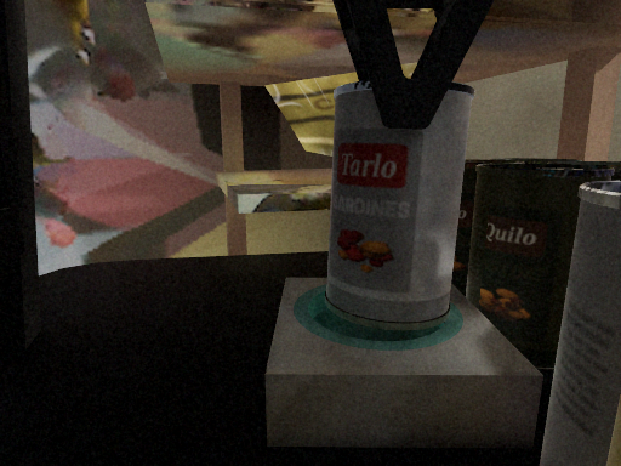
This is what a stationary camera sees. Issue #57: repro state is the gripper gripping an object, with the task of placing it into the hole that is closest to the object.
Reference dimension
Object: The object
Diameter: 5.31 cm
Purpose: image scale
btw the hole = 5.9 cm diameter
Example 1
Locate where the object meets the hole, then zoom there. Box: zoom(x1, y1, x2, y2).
zoom(290, 120, 580, 410)
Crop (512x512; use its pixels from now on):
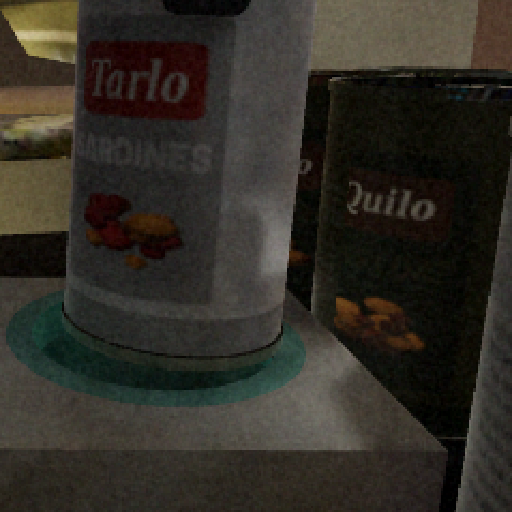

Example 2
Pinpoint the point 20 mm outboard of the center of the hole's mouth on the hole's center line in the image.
x=153, y=254

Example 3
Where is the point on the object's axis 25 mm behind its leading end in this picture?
x=176, y=225

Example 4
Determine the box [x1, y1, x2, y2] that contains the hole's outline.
[32, 289, 275, 390]

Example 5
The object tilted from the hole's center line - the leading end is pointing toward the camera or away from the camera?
Toward

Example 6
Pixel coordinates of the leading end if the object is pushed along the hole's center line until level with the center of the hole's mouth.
x=168, y=332

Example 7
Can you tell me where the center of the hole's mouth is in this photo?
x=150, y=331

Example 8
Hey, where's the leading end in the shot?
x=168, y=323

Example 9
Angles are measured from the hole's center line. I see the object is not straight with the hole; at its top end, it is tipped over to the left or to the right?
It is tipped to the right.

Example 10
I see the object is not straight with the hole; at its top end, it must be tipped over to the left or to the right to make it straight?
It must be tipped to the left.

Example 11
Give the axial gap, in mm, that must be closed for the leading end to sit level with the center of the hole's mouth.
2.5 mm
